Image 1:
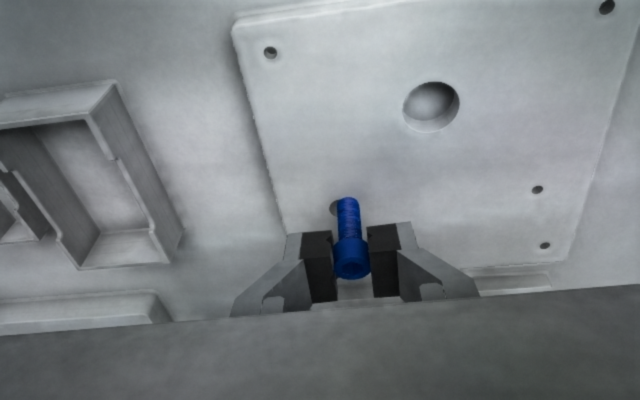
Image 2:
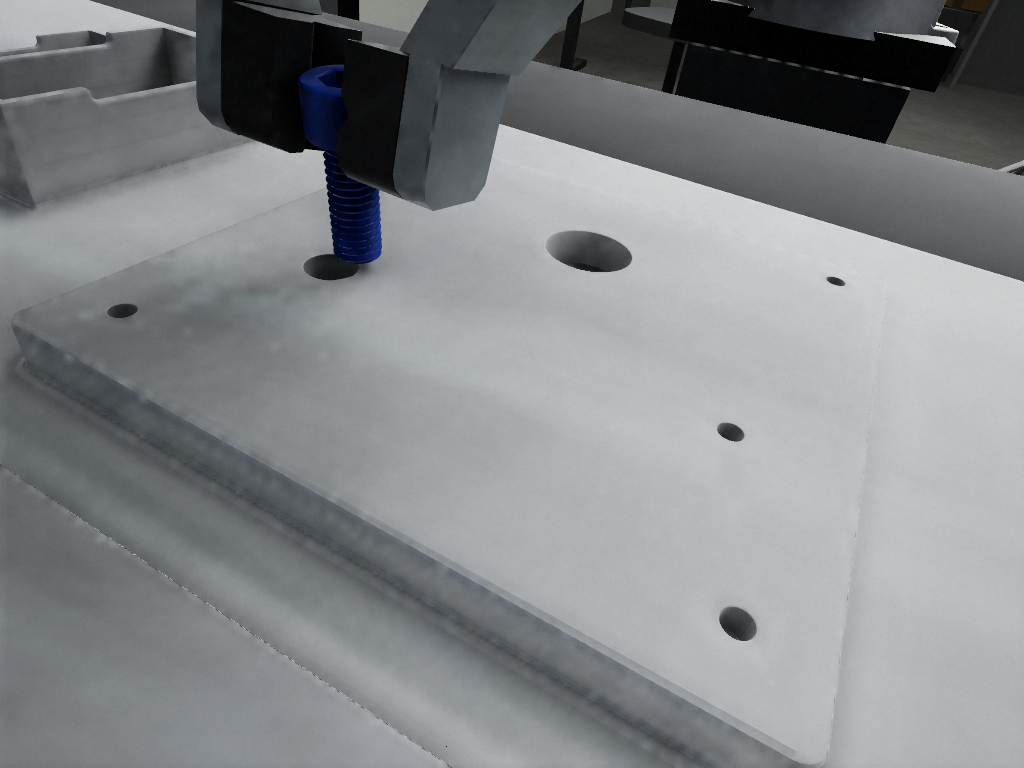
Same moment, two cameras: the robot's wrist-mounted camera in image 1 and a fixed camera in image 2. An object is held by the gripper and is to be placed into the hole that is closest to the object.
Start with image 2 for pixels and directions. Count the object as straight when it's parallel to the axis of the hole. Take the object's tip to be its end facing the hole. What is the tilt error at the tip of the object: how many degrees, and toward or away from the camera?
5° away from the camera
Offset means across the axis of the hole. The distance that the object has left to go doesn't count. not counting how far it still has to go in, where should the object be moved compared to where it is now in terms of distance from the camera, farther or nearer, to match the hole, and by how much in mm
nearer, 0.9 mm
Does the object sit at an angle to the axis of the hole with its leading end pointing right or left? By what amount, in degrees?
Right, 3°
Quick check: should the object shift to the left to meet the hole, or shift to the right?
It should shift to the left.
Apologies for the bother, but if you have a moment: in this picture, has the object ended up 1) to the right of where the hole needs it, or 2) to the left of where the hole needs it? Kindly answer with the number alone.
1
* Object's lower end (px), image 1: [348, 204]
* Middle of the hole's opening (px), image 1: [341, 209]
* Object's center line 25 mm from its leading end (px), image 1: [352, 260]
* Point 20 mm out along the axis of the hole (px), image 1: [341, 248]
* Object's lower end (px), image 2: [358, 251]
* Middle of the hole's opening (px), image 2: [331, 266]
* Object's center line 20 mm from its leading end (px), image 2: [349, 136]
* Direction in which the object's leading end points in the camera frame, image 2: [-0.10, 0.72, 0.69]
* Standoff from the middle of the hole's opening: 2.3 mm
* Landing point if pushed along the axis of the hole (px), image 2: [358, 263]
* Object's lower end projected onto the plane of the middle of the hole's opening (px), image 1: [347, 200]
